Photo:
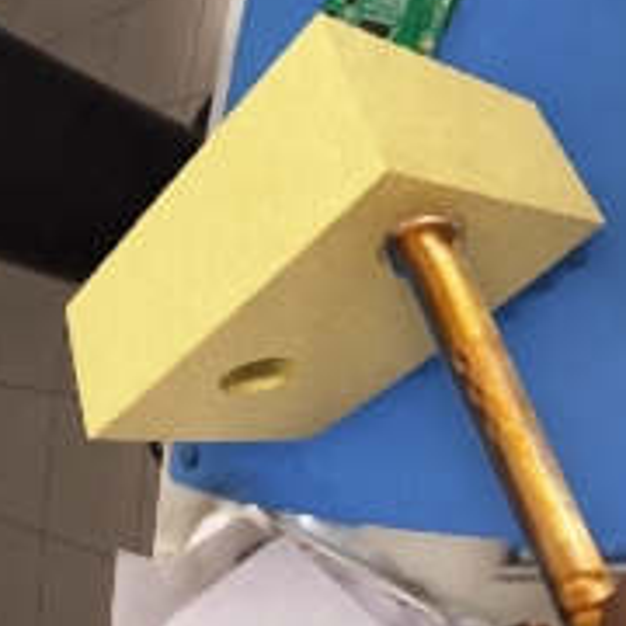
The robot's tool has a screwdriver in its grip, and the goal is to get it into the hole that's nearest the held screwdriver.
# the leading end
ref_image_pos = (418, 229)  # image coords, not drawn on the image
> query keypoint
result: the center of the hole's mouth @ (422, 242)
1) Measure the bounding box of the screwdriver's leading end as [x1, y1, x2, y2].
[380, 204, 456, 252]
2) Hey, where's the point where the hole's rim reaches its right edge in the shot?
(468, 222)
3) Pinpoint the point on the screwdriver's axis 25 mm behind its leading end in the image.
(470, 346)
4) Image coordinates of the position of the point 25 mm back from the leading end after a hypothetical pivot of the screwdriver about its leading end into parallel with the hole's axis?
(472, 346)
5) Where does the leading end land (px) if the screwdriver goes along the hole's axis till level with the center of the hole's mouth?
(417, 226)
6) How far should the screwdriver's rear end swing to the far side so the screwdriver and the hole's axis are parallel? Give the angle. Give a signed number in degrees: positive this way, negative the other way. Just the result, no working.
1.9
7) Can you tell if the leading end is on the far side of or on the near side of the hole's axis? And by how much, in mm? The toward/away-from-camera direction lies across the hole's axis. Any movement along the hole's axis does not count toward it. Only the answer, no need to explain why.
7.0 mm to the near side
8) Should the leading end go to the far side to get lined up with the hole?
Yes
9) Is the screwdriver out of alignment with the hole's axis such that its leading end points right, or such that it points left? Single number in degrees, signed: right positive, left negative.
0.6
